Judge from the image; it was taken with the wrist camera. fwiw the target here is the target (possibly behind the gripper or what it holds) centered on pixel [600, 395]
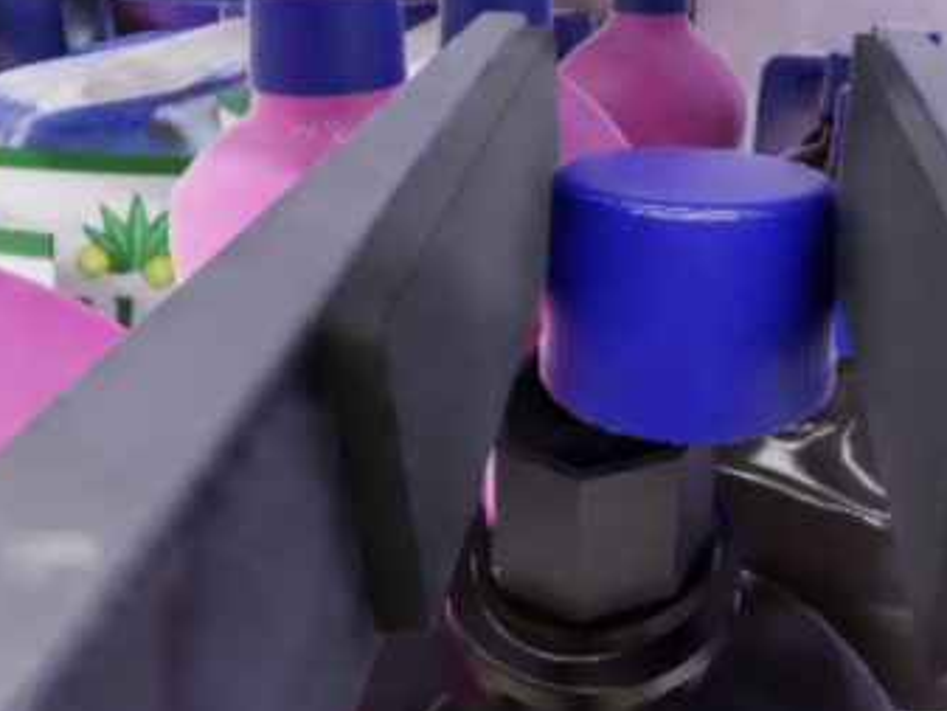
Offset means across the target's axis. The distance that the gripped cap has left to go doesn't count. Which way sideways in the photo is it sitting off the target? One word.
right
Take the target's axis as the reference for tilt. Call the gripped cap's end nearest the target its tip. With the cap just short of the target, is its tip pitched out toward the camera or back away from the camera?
Out toward the camera
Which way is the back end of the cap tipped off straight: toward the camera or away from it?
The back end is tipped away from the camera.
